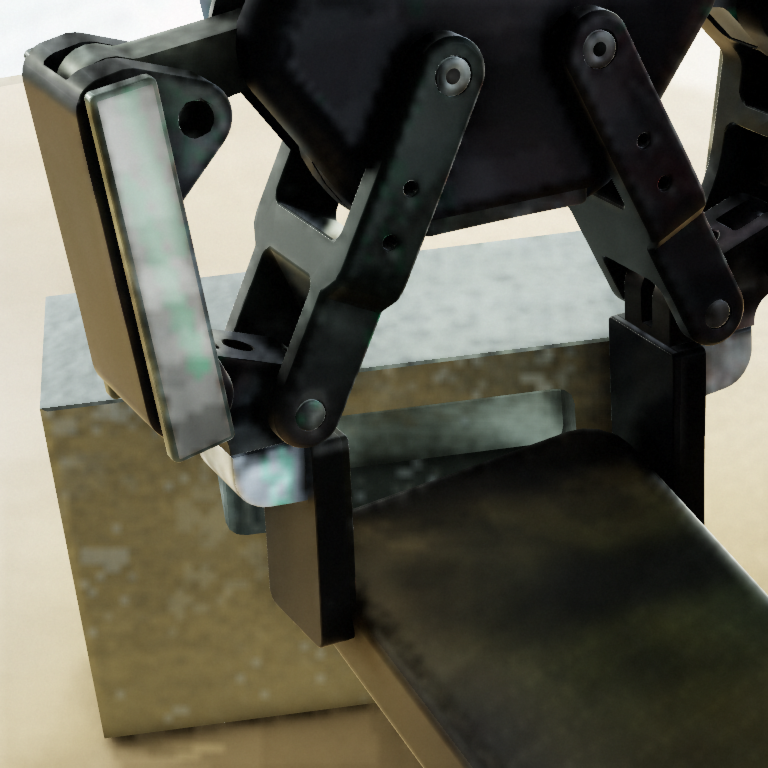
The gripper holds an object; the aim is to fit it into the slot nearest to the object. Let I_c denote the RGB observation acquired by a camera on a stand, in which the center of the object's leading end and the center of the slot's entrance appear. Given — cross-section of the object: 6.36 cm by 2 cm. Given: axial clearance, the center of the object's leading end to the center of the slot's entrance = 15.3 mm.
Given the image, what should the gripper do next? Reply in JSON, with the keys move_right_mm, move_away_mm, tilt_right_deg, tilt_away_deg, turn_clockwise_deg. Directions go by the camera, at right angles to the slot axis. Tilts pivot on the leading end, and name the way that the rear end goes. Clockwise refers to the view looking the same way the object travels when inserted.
{"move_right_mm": -8.5, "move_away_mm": -1.7, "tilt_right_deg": -19, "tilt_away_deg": -7, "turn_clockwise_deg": -1}
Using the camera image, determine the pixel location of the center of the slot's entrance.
(398, 462)
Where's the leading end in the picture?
(455, 507)
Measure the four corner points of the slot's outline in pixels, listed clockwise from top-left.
(210, 432), (575, 386), (580, 492), (226, 537)
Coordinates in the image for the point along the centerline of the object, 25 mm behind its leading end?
(522, 588)
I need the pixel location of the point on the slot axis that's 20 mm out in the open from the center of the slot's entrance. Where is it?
(410, 524)
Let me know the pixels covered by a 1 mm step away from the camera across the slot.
4.5
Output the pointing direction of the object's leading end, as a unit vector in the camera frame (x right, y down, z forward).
[-0.44, -0.52, 0.73]
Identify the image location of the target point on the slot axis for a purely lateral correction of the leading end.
(408, 509)
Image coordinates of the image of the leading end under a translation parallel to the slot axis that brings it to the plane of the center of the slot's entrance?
(445, 460)
